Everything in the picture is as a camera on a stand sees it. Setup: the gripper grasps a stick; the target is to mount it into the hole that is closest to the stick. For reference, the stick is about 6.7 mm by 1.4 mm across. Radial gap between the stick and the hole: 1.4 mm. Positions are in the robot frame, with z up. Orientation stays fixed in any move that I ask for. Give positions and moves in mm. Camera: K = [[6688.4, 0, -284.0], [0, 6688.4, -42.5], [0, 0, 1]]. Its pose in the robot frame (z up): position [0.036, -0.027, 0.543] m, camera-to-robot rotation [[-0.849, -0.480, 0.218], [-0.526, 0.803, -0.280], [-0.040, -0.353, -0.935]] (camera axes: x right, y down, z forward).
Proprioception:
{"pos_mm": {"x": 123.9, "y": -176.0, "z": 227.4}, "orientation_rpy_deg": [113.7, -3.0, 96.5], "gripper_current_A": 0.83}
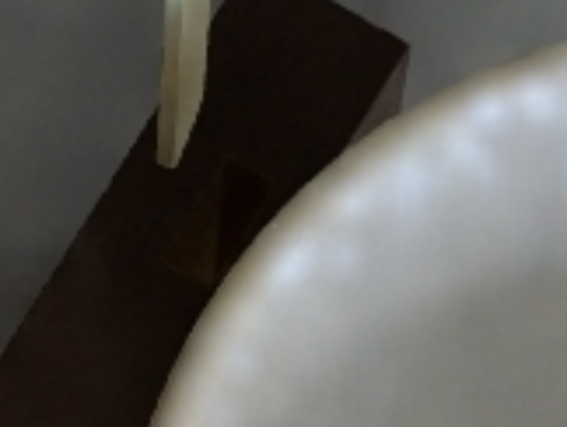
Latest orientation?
[113.7, -3.0, 96.5]

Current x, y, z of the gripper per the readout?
{"x": 123.9, "y": -176.0, "z": 227.4}

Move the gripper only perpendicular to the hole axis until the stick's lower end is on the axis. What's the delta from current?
{"x": -4.8, "y": 1.8, "z": 0.0}

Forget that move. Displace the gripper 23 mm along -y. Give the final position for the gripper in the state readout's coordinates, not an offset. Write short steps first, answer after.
Now at {"x": 123.9, "y": -176.0, "z": 227.4}
Move by {"x": 0.0, "y": -23.0, "z": 0.0}
x: 123.9 + 0.0 = 123.9
y: -176.0 - 23.0 = -199.0
z: 227.4 + 0.0 = 227.4
Answer: {"x": 123.9, "y": -199.0, "z": 227.4}
